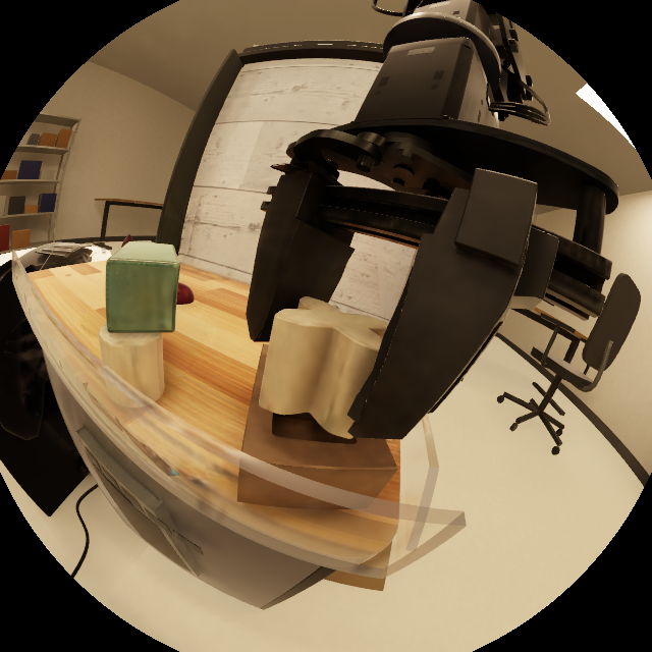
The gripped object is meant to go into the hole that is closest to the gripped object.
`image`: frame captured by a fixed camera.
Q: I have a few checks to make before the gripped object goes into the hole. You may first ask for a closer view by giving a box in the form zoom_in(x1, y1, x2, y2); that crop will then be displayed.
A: zoom_in(130, 250, 400, 520)
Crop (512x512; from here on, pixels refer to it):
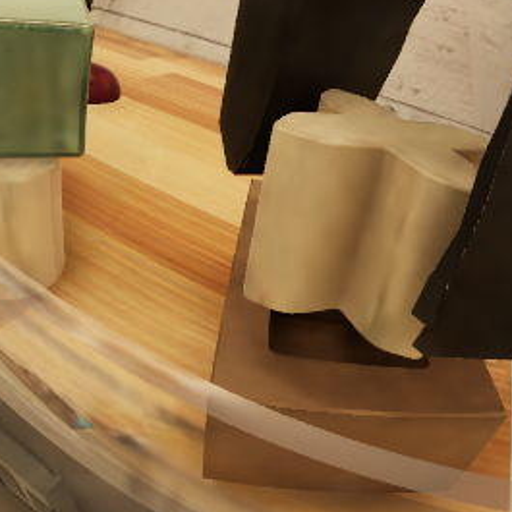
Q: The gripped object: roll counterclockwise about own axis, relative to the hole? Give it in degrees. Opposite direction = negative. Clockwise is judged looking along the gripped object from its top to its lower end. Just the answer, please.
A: -20
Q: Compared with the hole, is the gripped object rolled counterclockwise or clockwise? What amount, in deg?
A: 20 deg clockwise
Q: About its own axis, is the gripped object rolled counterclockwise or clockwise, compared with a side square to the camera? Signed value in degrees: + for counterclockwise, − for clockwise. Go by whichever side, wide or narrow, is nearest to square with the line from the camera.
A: -4
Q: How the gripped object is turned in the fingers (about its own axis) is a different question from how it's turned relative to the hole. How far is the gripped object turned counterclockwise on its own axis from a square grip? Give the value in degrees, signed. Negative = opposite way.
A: 33
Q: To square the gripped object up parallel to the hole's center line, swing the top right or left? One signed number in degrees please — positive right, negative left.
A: 0
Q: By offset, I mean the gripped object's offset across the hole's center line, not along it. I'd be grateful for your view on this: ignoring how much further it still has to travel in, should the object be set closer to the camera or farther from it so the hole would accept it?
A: farther
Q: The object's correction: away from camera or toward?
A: Away from the camera.
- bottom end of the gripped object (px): (350, 282)
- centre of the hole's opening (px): (345, 310)
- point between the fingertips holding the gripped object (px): (360, 232)
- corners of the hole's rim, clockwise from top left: (274, 257), (403, 277), (432, 369), (267, 352)
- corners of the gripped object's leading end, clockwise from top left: (298, 220), (436, 268), (421, 363), (238, 296)
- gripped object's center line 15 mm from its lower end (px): (377, 195)
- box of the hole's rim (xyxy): [267, 257, 432, 369]
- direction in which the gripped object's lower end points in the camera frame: [-0.26, 0.91, 0.33]
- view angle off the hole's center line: 51 deg
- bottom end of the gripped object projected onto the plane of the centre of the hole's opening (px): (333, 332)
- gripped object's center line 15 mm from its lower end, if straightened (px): (378, 195)
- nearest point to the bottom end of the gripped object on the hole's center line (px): (362, 262)
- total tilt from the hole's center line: 1 deg
